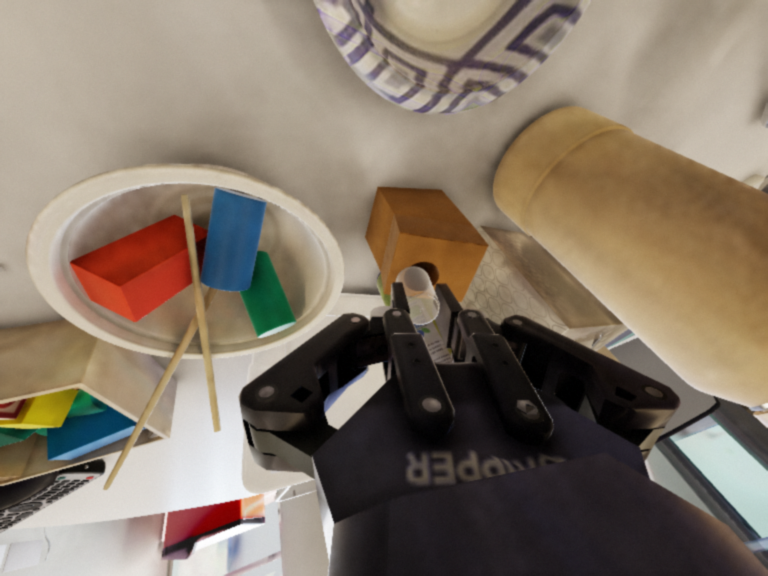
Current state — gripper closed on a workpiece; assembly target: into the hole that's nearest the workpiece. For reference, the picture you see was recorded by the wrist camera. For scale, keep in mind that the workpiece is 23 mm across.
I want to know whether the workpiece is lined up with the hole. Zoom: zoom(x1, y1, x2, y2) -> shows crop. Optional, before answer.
zoom(370, 240, 490, 360)
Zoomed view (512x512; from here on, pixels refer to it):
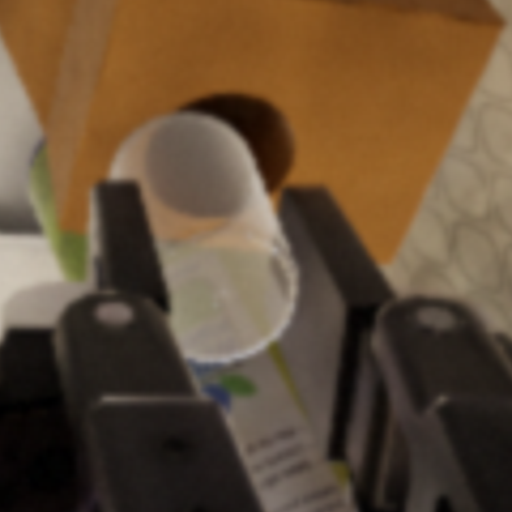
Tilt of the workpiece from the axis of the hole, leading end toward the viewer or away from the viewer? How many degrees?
Away, 11°
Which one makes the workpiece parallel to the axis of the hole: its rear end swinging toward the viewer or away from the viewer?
Away
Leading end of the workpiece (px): [181, 180]
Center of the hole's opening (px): [219, 158]
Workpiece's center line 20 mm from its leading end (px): [200, 238]
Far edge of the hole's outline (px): [237, 214]
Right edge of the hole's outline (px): [294, 134]
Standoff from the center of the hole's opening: 0.5 cm
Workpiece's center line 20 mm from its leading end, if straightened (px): [205, 260]
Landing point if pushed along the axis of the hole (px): [176, 162]
